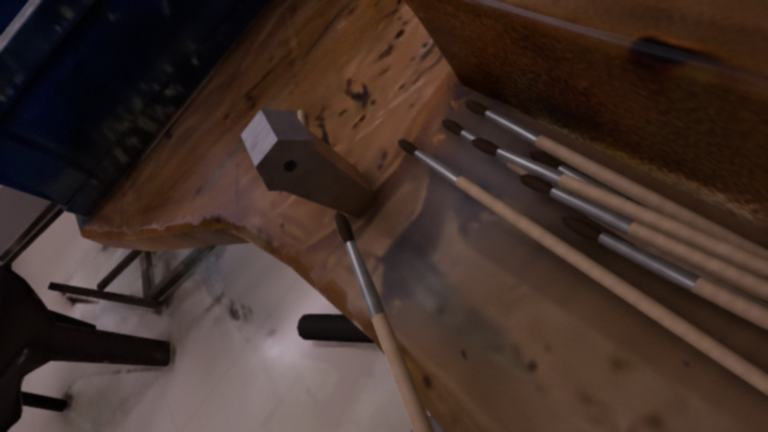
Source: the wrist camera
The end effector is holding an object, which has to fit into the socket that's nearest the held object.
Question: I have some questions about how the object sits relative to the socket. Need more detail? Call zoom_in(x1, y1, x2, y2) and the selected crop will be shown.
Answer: zoom_in(260, 140, 390, 270)
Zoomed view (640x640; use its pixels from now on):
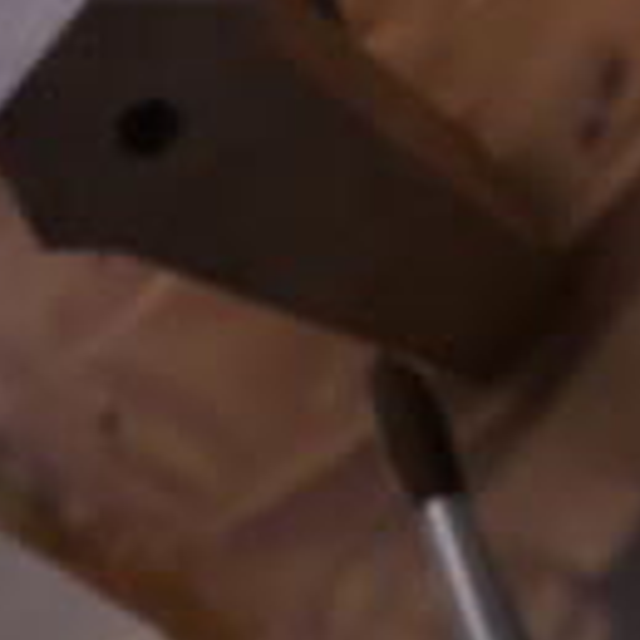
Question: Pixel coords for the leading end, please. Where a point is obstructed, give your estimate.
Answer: (379,349)
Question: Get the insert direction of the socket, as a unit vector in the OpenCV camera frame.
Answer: [-0.43, -0.62, 0.65]
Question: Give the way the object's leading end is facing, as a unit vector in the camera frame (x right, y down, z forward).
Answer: [-0.35, -0.76, 0.55]
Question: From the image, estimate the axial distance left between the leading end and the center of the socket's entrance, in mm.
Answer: 35 mm
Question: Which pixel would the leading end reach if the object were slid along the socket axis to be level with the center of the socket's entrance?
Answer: (251,133)
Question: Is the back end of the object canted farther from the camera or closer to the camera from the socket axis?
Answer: Farther
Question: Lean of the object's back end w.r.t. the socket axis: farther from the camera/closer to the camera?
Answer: Farther
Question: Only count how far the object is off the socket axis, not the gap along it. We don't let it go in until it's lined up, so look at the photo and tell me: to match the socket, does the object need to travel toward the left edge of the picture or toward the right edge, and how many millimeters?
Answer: Toward the left edge, 8 mm
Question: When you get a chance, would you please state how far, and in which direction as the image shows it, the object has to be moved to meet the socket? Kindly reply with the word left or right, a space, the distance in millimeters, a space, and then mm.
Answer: left 8 mm
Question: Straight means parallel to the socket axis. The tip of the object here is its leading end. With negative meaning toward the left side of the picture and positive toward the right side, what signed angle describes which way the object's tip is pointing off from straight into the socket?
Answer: +7°
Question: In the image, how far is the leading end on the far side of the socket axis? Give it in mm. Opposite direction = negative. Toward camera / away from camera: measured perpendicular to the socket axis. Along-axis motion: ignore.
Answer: 7
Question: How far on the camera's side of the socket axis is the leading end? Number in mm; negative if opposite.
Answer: -7
